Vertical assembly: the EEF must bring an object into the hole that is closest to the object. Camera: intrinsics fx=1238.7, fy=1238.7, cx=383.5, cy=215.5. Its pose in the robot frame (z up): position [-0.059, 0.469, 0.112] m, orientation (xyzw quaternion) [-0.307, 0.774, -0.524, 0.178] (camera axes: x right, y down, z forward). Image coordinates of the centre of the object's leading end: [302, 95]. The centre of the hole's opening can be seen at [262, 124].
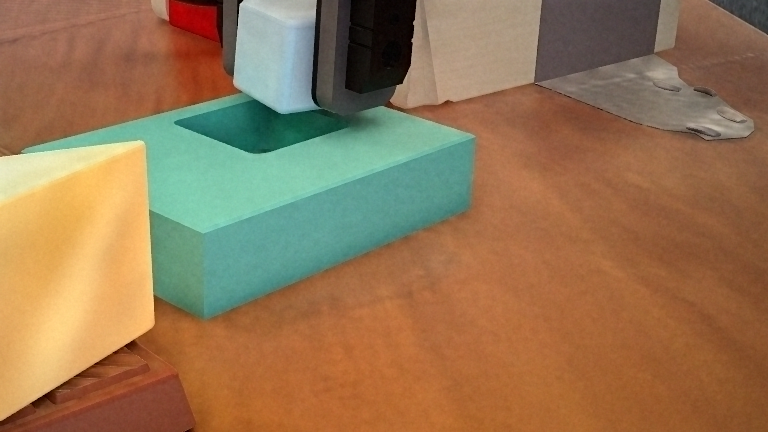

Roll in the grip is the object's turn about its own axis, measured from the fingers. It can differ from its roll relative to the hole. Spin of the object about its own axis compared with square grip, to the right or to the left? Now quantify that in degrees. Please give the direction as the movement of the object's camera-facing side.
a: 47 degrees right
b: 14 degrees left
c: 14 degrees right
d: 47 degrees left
b
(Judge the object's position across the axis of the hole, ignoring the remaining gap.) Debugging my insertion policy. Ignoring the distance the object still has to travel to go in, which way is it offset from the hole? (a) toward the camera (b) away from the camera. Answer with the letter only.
b
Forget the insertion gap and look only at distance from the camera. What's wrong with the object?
Too far from the camera.
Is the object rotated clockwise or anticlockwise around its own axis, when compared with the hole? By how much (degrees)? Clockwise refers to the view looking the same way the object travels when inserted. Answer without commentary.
Clockwise, 14 degrees
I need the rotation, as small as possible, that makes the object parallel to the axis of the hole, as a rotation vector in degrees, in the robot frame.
[-1, 0, 0]
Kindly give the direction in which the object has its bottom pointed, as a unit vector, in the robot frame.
[0.01, 0.01, -1.00]
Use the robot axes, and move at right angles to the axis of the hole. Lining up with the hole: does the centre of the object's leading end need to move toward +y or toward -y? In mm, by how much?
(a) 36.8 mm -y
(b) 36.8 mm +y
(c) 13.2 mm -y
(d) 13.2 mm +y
d
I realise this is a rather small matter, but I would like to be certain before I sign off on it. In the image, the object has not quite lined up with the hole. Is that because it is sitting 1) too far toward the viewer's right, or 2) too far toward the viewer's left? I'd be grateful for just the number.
1
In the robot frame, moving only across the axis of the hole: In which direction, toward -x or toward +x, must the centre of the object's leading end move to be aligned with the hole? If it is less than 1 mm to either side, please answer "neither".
neither
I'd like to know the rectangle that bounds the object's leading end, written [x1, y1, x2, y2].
[229, 75, 376, 117]
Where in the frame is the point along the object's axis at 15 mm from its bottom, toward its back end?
[304, 34]
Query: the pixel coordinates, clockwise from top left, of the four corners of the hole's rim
[168, 122], [266, 96], [354, 125], [257, 155]
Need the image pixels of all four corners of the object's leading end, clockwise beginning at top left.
[229, 87], [322, 75], [376, 103], [280, 117]
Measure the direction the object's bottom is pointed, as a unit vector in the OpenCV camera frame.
[-0.06, 0.92, 0.38]
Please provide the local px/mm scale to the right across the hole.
4.3
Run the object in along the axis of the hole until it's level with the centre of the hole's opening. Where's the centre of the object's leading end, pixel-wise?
[302, 112]
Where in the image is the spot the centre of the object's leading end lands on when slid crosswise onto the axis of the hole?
[262, 106]
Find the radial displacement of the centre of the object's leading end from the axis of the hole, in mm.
13.2 mm
